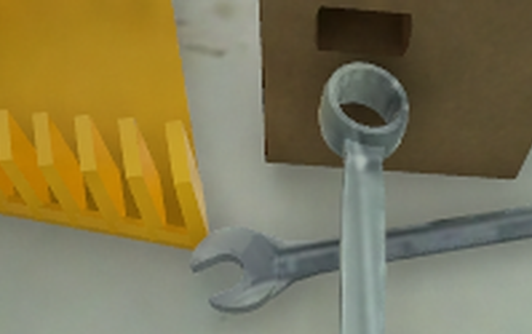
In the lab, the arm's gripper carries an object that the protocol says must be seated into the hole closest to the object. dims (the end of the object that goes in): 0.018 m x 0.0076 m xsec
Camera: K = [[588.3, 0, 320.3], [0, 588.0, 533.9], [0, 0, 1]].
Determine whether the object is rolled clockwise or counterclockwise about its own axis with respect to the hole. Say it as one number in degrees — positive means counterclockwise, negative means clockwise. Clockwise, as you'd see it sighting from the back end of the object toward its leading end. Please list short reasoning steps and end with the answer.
Across its leading end, its midline runs from [340, 73] to [386, 83]
Matched to the hole, that would run from [340, 76] to [387, 80]
So it's rolled about 8° clockwise
Answer: -8

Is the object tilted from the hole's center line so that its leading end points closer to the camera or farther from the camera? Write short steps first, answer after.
If it were straight, the object would be seen about 43° from end-on
It's seen about 41° from end-on
Its back end leans 43 - 41 = 2° closer to the camera, so its leading end points farther from the camera
Answer: farther

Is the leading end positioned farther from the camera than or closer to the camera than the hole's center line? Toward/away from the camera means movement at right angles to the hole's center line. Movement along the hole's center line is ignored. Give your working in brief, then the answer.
Leading end at [363, 78], hole at [362, 32]
Gap along the axis ≈ 3.9 mm
Pushed straight in, it lands at [364, 61]
Its miss has a component of 29.3 px farther from the camera
Scale that way ≈ 4.75 px/mm
Offset = 29.3 / 4.75 = 6.2 mm
Answer: farther

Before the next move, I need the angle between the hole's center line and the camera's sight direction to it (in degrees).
41°

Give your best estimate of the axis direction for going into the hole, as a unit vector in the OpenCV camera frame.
[0.02, -0.99, 0.15]

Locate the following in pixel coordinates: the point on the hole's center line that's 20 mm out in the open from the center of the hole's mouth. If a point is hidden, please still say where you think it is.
[361, 121]

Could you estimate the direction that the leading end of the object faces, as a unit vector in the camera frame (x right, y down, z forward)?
[0.02, -0.98, 0.20]

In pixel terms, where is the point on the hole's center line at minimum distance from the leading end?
[362, 49]
